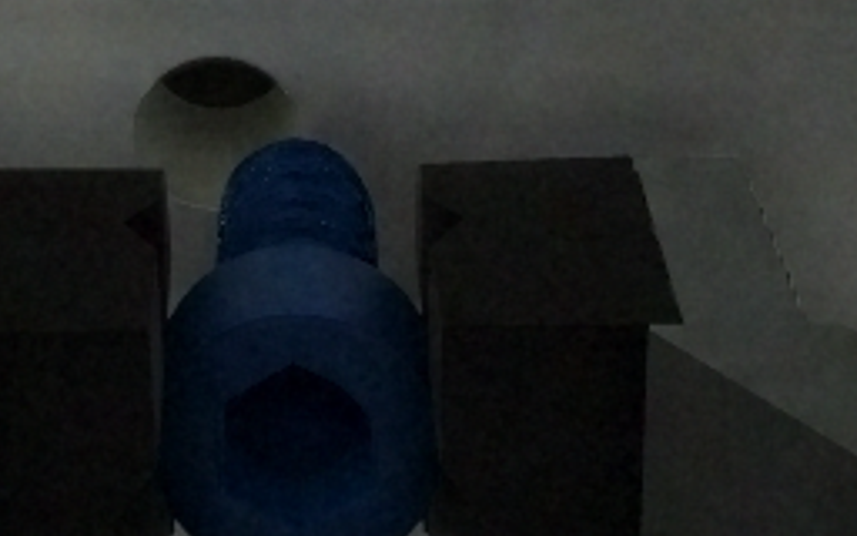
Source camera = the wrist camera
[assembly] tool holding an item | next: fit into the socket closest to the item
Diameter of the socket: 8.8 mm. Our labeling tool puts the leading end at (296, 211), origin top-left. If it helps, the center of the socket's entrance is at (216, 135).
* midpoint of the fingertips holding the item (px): (293, 281)
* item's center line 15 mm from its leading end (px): (296, 327)
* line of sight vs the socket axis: 25°
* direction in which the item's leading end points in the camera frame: [0.06, -0.23, 0.97]
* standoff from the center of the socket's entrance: 3.6 mm
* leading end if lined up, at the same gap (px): (215, 163)
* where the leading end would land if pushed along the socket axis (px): (295, 181)

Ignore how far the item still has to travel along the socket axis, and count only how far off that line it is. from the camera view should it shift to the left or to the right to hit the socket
to the left

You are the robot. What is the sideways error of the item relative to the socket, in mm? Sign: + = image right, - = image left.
+4.3 mm

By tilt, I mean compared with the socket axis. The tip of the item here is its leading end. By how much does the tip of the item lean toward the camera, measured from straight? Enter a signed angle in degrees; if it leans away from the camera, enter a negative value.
-5°

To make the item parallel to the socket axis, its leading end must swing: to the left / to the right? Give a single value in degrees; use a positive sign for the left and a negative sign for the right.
1

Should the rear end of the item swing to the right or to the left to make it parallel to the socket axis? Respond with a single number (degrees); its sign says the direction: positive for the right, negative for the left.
1

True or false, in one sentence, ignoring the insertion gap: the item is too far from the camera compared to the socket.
True, it is too far from the camera.
